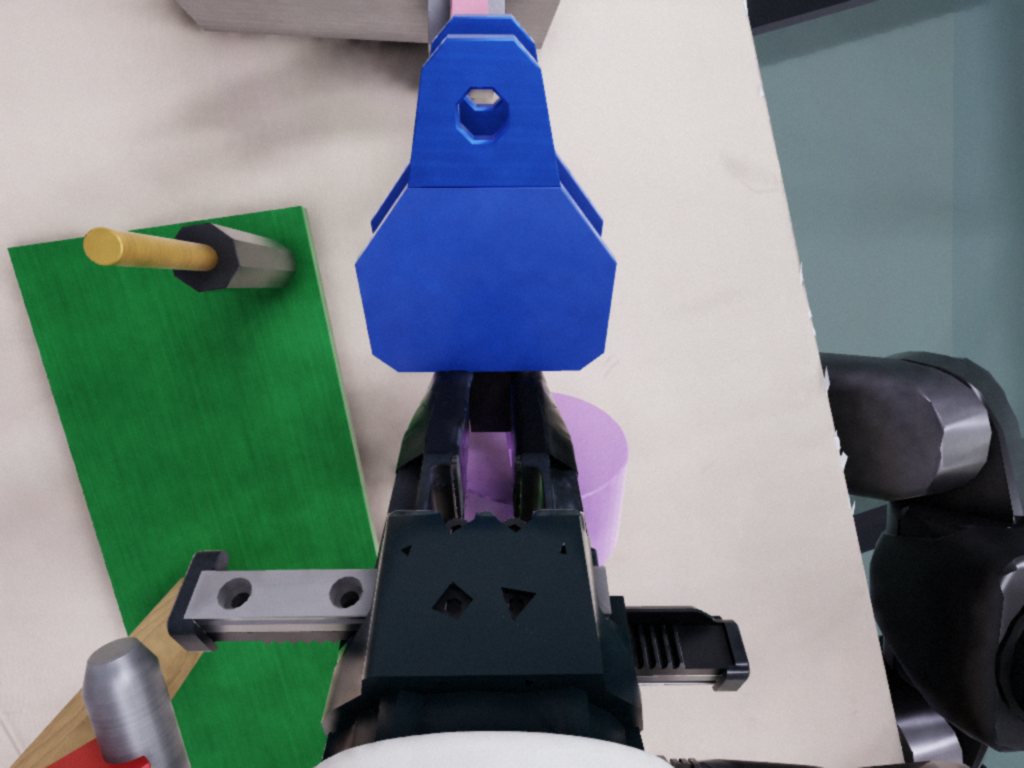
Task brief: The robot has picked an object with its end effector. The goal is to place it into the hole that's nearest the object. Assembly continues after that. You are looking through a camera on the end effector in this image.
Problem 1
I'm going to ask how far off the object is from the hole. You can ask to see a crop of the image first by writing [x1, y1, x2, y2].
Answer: [310, 100, 750, 540]
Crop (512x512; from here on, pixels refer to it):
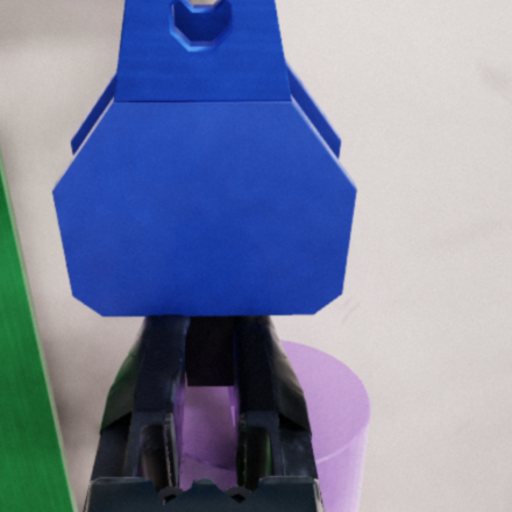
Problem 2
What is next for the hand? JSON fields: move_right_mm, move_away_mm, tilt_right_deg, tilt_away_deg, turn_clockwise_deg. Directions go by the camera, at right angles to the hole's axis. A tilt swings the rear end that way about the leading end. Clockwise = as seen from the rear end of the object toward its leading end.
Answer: {"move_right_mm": 12.5, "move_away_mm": -0.1, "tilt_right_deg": 0, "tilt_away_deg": 11, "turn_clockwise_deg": -5}
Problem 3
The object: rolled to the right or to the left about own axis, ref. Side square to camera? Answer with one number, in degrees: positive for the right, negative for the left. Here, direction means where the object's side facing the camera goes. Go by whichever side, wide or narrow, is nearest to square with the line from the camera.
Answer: -1
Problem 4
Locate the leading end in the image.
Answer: (210, 354)
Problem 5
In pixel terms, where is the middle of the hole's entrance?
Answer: (256, 394)
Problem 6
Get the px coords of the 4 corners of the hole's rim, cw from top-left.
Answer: (224, 368), (276, 365), (293, 423), (234, 427)
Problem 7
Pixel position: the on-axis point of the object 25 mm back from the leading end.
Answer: (208, 279)
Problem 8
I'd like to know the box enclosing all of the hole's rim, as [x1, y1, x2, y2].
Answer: [224, 365, 293, 427]
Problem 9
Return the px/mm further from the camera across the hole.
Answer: 2.1
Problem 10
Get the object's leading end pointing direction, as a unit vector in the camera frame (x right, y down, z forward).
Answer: [-0.01, 0.75, 0.66]
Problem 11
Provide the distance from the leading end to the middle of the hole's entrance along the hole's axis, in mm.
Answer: 12.8
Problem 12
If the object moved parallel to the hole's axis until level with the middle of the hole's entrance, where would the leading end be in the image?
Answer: (211, 393)
